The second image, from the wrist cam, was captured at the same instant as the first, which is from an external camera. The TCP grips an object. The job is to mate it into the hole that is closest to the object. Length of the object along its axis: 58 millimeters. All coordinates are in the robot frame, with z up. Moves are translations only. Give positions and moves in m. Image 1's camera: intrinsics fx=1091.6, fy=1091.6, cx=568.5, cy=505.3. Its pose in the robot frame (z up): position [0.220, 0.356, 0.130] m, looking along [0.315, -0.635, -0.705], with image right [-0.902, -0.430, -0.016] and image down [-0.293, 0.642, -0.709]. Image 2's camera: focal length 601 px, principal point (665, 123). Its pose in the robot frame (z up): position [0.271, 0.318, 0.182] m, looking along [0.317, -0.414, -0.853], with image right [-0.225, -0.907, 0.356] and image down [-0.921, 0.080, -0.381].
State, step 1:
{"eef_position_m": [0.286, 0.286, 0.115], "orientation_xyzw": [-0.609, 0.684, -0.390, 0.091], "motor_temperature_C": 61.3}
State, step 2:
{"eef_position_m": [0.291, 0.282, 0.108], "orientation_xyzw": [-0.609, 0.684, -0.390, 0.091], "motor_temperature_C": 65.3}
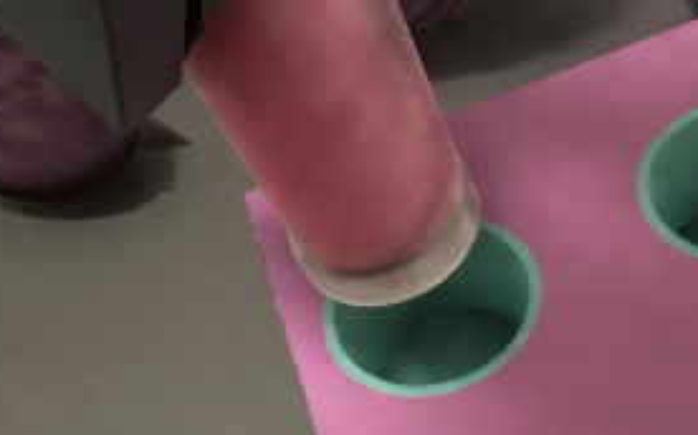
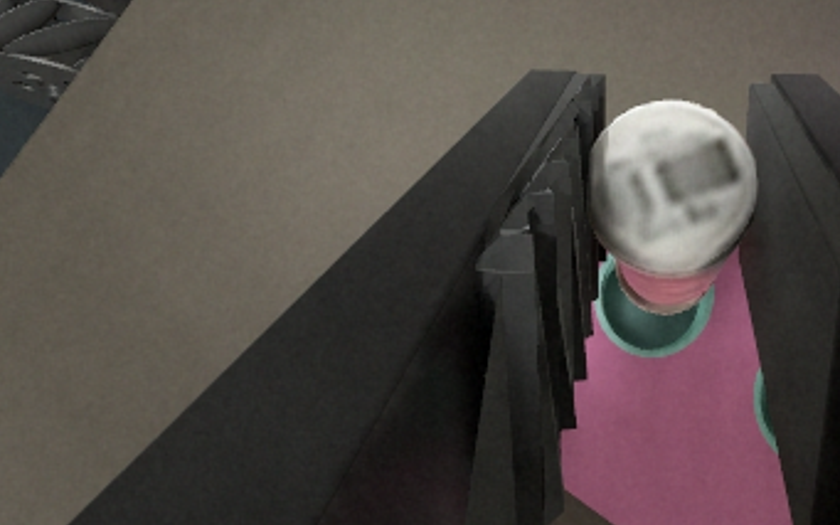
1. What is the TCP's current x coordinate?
0.291 m
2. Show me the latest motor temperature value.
65.3 C
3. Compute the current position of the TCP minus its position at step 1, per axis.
[0.005, -0.004, -0.007]
